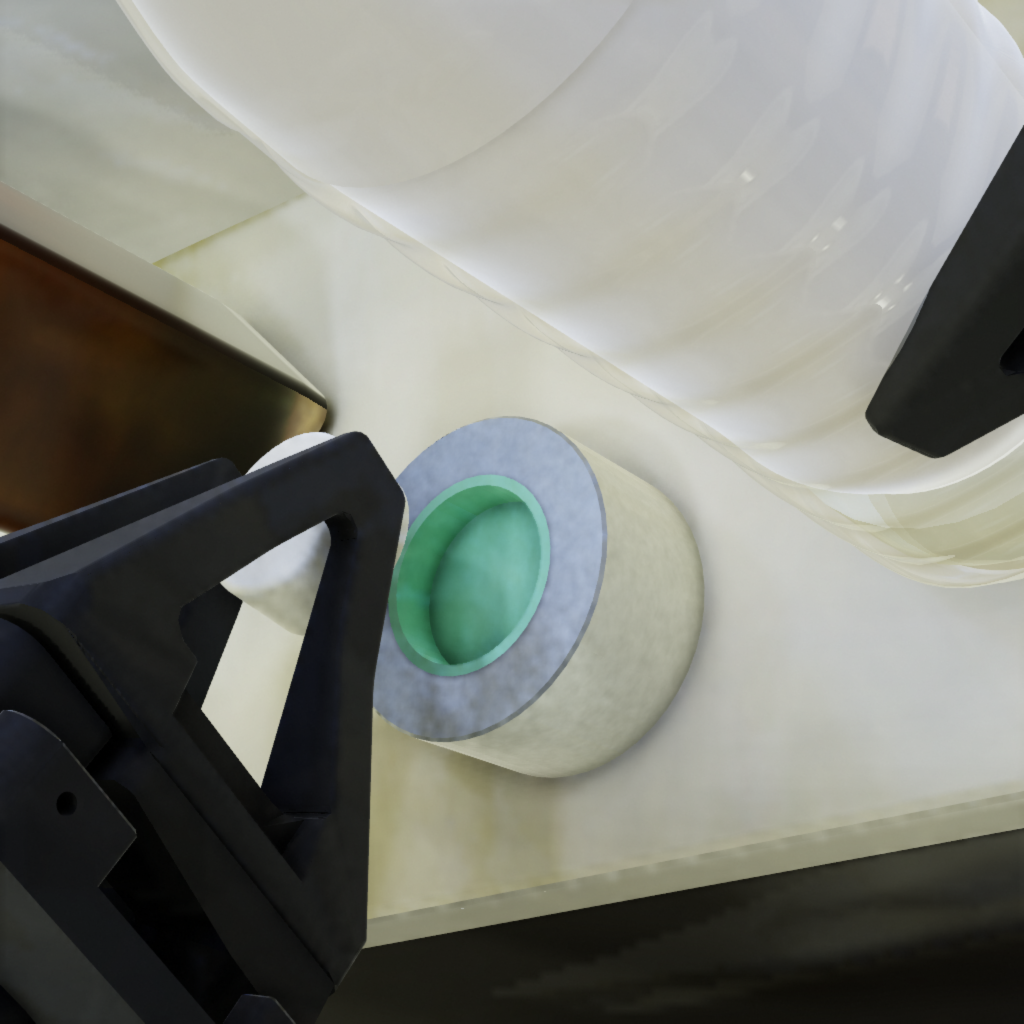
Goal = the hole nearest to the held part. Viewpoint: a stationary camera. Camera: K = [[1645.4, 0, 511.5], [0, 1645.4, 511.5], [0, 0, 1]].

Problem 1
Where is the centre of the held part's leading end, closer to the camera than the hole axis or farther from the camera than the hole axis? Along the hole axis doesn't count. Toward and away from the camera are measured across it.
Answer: Farther
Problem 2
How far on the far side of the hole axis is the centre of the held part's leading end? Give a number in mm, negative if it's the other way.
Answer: +3.9
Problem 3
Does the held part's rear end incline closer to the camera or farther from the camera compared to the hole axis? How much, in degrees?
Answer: Farther, 5 deg
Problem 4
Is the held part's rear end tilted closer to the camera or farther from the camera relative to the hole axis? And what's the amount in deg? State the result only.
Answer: Farther, 5 deg
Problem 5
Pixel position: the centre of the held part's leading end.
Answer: [338, 553]
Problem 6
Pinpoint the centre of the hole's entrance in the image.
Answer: [466, 573]
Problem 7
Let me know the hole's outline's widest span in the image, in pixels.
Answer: 187 px
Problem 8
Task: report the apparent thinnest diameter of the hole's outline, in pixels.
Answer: 133 px
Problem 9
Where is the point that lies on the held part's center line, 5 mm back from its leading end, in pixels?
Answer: [318, 538]
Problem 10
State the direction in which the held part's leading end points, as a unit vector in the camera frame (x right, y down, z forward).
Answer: [0.60, 0.49, 0.63]
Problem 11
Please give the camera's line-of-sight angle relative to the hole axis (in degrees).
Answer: 45 deg
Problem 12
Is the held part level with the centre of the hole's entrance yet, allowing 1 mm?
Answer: No
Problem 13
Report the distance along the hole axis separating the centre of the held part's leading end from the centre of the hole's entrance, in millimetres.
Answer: 25.4 mm
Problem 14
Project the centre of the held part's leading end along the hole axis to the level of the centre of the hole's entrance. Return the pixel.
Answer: [438, 596]
